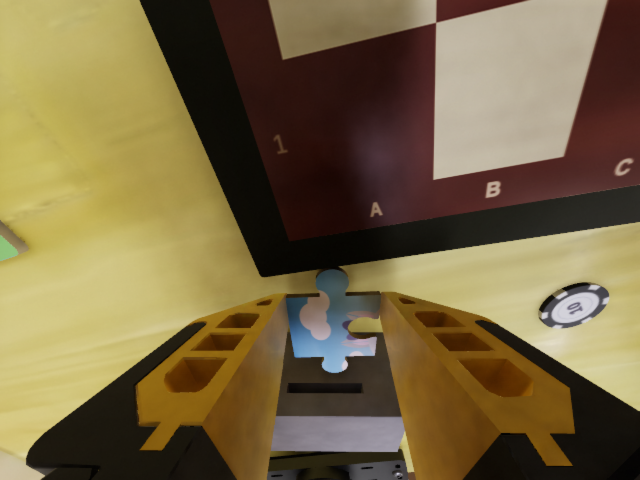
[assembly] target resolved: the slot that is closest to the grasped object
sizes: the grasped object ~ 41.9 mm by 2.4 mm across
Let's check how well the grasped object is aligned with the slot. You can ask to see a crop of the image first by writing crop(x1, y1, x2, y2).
crop(250, 240, 430, 420)
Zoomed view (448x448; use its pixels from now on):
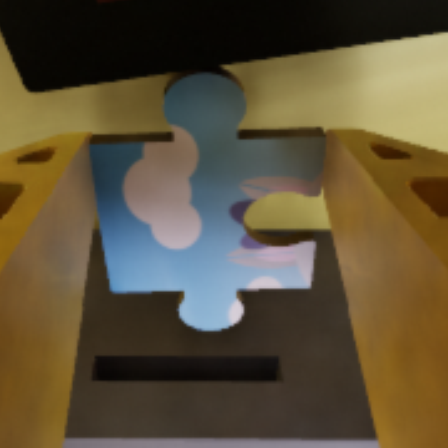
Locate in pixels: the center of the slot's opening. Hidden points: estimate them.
[186, 368]
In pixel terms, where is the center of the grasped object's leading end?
[211, 324]
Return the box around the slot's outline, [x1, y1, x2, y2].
[90, 355, 283, 382]
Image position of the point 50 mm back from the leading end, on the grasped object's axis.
[206, 159]
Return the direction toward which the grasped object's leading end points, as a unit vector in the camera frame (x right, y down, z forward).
[0.05, 0.88, 0.46]
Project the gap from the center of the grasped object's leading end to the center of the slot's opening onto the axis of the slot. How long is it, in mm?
16.5 mm
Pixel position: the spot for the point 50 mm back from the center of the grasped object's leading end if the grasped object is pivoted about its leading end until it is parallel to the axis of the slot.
[216, 158]
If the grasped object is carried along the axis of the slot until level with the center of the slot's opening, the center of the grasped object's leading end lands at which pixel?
[210, 366]
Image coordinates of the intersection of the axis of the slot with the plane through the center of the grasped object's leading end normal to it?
[186, 326]
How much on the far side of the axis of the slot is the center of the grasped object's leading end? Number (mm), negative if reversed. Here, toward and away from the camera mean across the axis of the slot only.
0.7
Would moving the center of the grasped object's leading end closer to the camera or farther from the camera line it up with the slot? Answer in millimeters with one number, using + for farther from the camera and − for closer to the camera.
-0.7
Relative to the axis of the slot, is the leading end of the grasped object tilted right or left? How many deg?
Right, 2°
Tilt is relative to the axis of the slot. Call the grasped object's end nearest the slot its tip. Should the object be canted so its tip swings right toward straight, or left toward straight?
Left
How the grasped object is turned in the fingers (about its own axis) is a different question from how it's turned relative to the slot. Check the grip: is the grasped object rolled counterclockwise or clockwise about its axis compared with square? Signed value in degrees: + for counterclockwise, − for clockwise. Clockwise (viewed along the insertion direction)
1
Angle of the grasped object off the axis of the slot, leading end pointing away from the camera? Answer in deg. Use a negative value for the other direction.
1
